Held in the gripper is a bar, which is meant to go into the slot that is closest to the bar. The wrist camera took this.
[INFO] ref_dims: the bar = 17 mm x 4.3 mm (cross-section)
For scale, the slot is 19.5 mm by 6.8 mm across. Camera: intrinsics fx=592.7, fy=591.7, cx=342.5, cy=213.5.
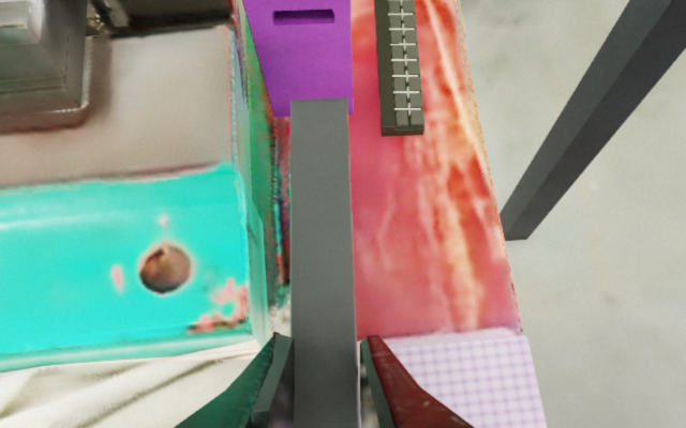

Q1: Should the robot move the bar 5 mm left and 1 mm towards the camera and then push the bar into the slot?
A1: Yes. It's already straight, so go ahead.

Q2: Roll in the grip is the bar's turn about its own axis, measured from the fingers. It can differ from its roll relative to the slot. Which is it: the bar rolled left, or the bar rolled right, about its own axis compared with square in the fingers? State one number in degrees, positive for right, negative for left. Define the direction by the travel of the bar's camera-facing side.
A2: -2

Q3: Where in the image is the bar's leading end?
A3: (319,100)

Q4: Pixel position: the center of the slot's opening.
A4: (303,17)

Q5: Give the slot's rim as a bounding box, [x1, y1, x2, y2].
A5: [271, 9, 334, 25]

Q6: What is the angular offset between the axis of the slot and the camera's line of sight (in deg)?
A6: 51

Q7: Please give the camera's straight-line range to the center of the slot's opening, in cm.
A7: 19.6 cm

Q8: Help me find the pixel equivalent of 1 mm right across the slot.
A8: 3.2

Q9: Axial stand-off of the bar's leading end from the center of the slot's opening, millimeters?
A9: 29 mm

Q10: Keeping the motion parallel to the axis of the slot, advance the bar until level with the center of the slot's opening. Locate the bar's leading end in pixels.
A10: (318,20)

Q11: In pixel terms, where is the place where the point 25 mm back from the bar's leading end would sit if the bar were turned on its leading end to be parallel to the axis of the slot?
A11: (320,176)
